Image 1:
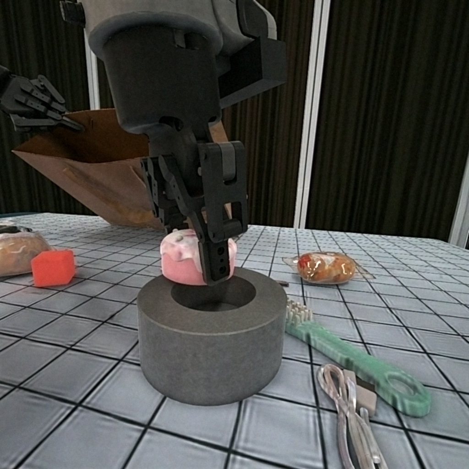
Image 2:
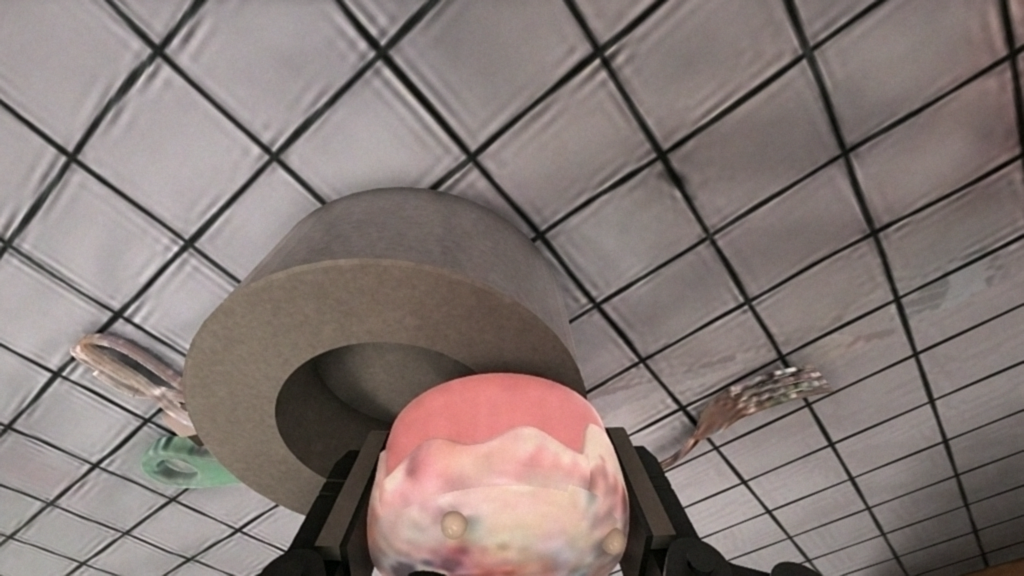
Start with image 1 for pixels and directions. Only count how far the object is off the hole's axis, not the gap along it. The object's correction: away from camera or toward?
Toward the camera.
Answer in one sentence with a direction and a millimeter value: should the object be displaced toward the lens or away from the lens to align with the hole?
It should be displaced 28.1 mm toward the lens.
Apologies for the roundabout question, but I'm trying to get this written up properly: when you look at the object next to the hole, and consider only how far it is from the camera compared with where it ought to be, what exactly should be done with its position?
Move it closer to the camera
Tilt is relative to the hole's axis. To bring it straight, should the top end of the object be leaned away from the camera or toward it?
Lean it 2 degrees toward the camera.
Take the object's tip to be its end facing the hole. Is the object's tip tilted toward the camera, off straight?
Yes.
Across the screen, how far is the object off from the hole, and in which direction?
13.8 mm to the left
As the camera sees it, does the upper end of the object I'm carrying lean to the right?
Yes
